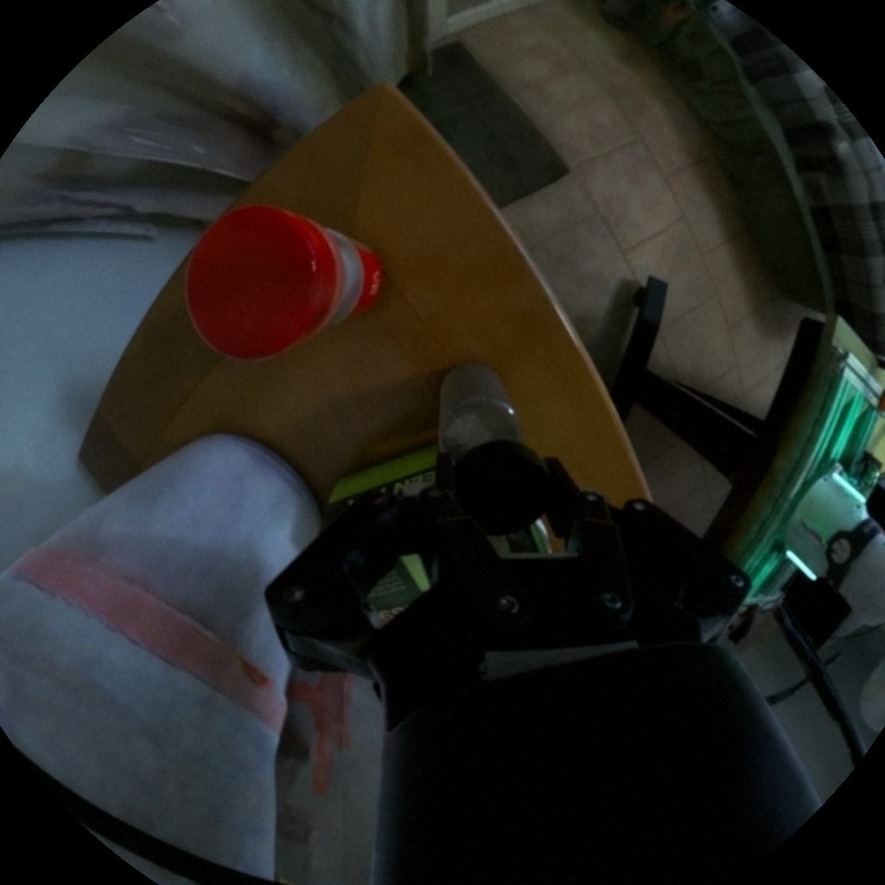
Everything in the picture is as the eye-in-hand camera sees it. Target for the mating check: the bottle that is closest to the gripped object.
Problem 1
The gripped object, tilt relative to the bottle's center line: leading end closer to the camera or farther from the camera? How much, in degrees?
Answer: Closer, 3°
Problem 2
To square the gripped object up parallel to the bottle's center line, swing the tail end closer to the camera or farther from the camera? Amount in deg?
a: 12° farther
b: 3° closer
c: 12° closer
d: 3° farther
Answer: b
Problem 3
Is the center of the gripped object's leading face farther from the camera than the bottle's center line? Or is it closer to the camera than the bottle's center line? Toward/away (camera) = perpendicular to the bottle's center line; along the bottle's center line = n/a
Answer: Farther
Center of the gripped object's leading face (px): [498, 482]
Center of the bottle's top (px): [481, 439]
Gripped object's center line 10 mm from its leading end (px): [501, 496]
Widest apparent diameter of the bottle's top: 73 px
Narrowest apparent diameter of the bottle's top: 66 px
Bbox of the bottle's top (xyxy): [444, 404, 517, 470]
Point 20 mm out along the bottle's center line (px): [484, 458]
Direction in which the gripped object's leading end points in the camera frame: [0.01, -0.49, 0.87]
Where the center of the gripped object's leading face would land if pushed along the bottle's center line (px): [492, 457]
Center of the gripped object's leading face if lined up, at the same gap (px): [485, 463]
